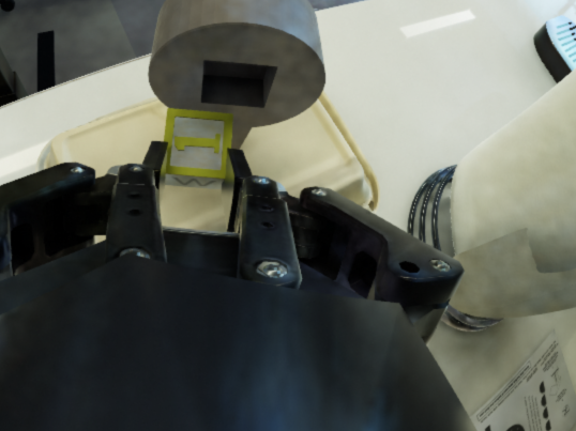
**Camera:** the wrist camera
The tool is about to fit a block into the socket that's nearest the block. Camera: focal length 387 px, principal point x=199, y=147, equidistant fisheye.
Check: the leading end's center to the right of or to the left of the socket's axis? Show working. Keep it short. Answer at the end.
Leading end at x=199, y=122, socket at x=236, y=85
Gap along the axis ≈ 11.8 mm
Pushed straight in, it lands at x=200, y=101
Its miss has a component of 35.2 px to the left
Scale that way ≈ 2.12 px/mm
Offset = 35.2 / 2.12 = 16.6 mm
Answer: Left

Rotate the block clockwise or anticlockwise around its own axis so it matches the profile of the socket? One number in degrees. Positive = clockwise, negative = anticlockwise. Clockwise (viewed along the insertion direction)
-1

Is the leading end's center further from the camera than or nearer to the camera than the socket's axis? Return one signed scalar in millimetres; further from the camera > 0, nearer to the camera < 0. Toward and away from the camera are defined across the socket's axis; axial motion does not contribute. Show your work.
Leading end at x=199, y=122, socket at x=236, y=85
Gap along the axis ≈ 11.8 mm
Pushed straight in, it lands at x=200, y=101
Its miss has a component of 17.2 px further from the camera
Scale that way ≈ 1.18 px/mm
Offset = 17.2 / 1.18 = 14.6 mm
Answer: 14.6

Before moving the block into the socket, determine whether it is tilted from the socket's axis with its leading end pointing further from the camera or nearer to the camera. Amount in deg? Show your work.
Leading end at x=199, y=122
20 mm back along its center line: x=195, y=163
If it were straight, that would be at x=196, y=160
The difference has a component of 3.3 px further from the camera
At about 0.89 px/mm, that's 3.3 / 0.89 = 3.7 mm
Its rear end leans asin(3.7 / 20) = 11° that way, so its leading end points nearer to the camera
Answer: Nearer, 11°

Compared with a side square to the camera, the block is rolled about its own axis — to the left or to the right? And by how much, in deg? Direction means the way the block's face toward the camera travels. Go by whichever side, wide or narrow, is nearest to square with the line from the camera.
0°
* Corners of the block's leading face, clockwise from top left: x=167, y=107, x=233, y=113, x=226, y=134, x=170, y=129
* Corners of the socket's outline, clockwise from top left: x=203, y=60, x=278, y=66, x=264, y=107, x=200, y=102
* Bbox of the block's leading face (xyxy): [167, 107, 233, 134]
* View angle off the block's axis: 71°
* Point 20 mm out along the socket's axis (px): x=235, y=123
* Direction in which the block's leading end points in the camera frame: [0.08, -0.96, 0.26]
